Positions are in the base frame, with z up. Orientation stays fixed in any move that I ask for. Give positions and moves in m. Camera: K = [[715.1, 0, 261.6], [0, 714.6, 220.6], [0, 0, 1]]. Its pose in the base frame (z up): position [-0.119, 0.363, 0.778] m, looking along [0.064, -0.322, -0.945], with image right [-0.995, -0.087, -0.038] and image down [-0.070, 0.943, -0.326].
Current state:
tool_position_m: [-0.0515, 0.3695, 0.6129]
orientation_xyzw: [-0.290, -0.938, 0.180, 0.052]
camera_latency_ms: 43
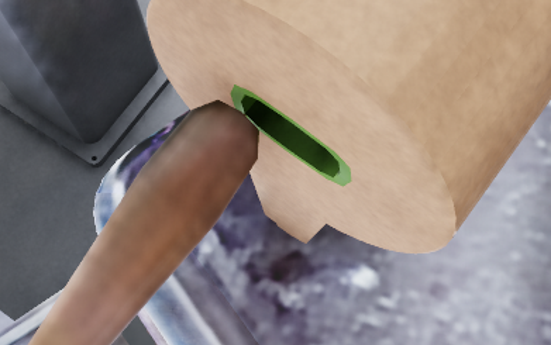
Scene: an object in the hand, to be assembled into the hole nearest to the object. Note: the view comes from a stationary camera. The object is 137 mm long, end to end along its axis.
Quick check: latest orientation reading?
[-0.290, -0.938, 0.180, 0.052]
